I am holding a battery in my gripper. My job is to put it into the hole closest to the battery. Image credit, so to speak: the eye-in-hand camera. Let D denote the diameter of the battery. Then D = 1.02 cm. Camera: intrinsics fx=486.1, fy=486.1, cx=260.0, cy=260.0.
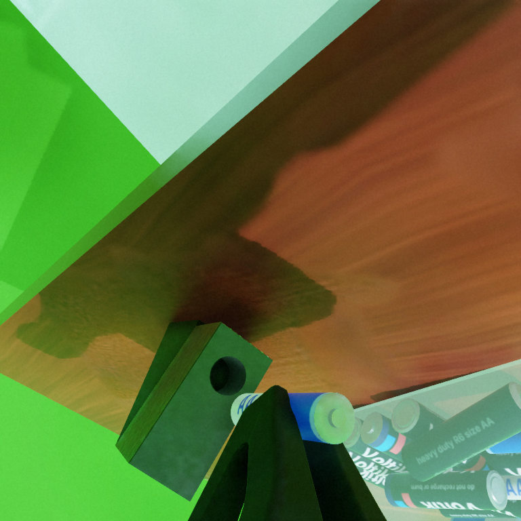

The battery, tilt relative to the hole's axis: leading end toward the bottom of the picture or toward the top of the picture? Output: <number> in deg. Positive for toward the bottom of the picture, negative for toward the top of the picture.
5
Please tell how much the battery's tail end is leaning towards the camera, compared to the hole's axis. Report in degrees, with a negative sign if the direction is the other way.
-2
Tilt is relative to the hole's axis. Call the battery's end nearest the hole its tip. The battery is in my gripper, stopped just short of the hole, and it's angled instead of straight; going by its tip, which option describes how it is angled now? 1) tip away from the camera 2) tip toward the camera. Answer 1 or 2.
2
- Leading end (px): (246, 411)
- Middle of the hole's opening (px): (228, 375)
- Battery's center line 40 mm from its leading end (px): (324, 417)
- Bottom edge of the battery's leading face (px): (243, 430)
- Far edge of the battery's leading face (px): (262, 415)
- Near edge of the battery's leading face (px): (230, 408)
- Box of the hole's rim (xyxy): [209, 356, 246, 395]
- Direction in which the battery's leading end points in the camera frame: [-0.44, 0.24, 0.86]
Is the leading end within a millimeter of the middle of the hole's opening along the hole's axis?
No
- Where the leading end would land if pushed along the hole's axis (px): (221, 404)
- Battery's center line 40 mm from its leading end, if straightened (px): (317, 432)
